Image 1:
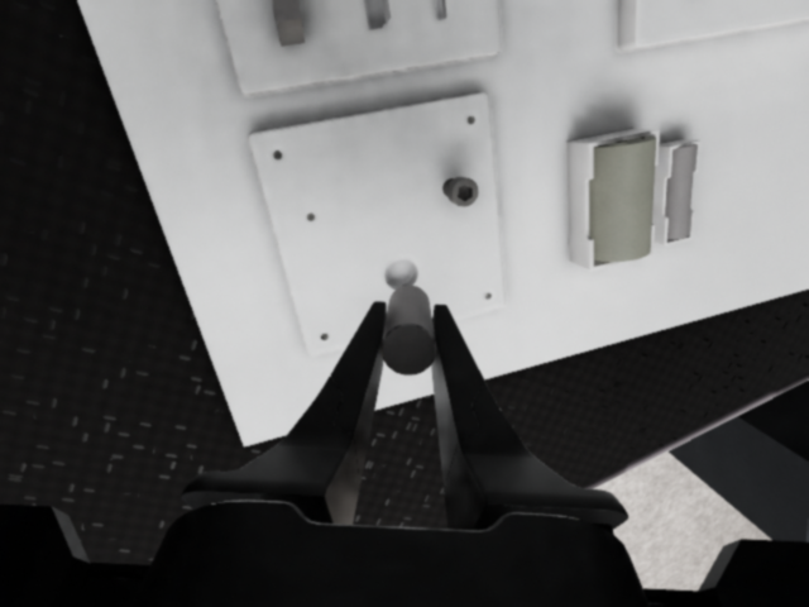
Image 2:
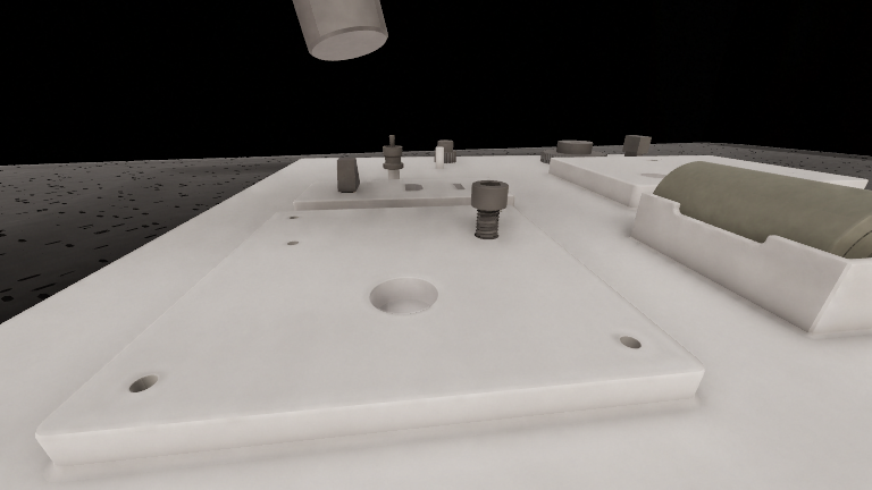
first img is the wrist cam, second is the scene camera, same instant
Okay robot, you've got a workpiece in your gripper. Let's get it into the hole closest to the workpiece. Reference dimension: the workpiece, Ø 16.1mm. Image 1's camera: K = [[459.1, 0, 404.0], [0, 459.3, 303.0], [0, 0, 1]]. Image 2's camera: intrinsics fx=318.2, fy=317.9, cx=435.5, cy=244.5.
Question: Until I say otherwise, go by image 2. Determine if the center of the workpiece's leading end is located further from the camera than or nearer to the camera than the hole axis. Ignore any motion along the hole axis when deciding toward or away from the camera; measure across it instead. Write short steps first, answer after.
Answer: Image 2: leading end at [349, 46], hole at [404, 293]
Image 1: leading end at [409, 304], hole at [401, 274]
Let g be the gap along the axis, d the offset away from image 2's camera, and s the offset to the right in image 2
s ≈ -8.4 mm
In image 2 it looks 49.7 mm out along the axis: 0.85 g + 0.53 d + 0.03 s = 49.7
In image 1 it looks 11.2 mm out along the axis: 0.37 g - 0.85 d + 0.38 s = 11.2
Solving: g = 54.5 mm, d = 6.8 mm
Answer: further
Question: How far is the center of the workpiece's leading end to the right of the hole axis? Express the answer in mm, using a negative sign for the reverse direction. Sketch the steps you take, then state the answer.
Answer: Leading end at [349, 46], hole at [404, 293]
Gap along the axis ≈ 54.8 mm
Pushed straight in, it lands at [370, 283]
Its miss has a component of 32.6 px to the left
Scale that way ≈ 3.86 px/mm
Offset = 32.6 / 3.86 = 8.4 mm
Answer: -8.4
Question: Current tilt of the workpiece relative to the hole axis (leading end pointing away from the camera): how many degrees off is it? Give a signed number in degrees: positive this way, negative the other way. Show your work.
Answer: If it were straight, the workpiece would be seen about 98° from end-on
It's seen about 107° from end-on
Its rear end leans 107 - 98 = 9° further from the camera, so its leading end points nearer to the camera
Answer: -9
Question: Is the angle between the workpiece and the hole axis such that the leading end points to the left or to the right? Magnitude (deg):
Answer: right, 13 degrees
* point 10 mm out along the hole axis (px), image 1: [406, 280]
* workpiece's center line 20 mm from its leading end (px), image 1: [409, 320]
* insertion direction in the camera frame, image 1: [-0.23, -0.34, 0.91]
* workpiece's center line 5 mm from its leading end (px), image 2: [342, 18]
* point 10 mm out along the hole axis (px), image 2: [402, 258]
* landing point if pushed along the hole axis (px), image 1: [382, 266]
